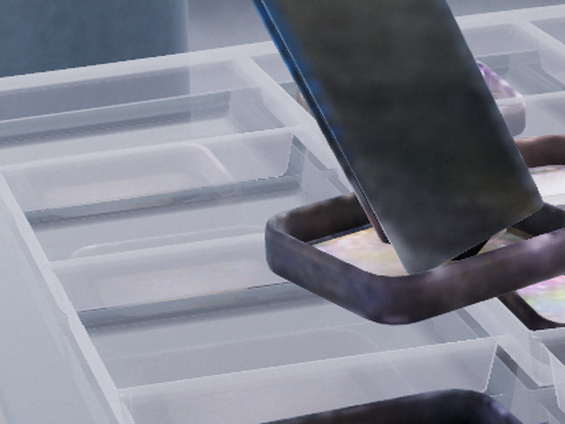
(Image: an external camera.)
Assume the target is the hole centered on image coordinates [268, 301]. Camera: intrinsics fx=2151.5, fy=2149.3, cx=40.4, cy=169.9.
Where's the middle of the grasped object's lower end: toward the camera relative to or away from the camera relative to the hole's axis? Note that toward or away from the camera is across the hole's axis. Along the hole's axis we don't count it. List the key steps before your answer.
Lower end at [420, 268], hole at [268, 301]
Gap along the axis ≈ 2.4 mm
Pushed straight in, it lands at [420, 281]
Its miss has a component of 20.2 px away from the camera
Scale that way ≈ 2.3 px/mm
Offset = 20.2 / 2.3 = 8.8 mm
Answer: Away
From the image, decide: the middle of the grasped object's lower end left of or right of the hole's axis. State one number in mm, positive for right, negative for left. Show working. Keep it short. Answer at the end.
Lower end at [420, 268], hole at [268, 301]
Gap along the axis ≈ 2.4 mm
Pushed straight in, it lands at [420, 281]
Its miss has a component of 152.0 px right
Scale that way ≈ 5.74 px/mm
Offset = 152.0 / 5.74 = 26.5 mm
Answer: 26.5
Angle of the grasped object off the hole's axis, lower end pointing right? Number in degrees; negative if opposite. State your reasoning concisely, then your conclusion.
Lower end at [420, 268]
10 mm back along its center line: [420, 215]
If it were straight, that would be at [421, 216]
The difference has a component of 0.9 px left
At about 5.8 px/mm, that's 0.9 / 5.8 = 0.2 mm
Its rear end leans asin(0.2 / 10) = 1° that way, so its lower end points right
Answer: 1
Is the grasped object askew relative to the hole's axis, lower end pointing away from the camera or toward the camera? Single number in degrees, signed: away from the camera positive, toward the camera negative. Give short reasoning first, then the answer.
If it were straight, the grasped object would be seen about 67° from end-on
It's seen about 68° from end-on
Its rear end leans 68 - 67 = 1° away from the camera, so its lower end points toward the camera
Answer: -1
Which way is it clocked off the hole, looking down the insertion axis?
Counterclockwise
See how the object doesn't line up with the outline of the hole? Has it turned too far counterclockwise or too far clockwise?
counterclockwise
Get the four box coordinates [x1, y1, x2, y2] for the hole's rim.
[54, 227, 503, 387]
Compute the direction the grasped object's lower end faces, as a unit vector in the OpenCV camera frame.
[0.07, 0.94, 0.33]
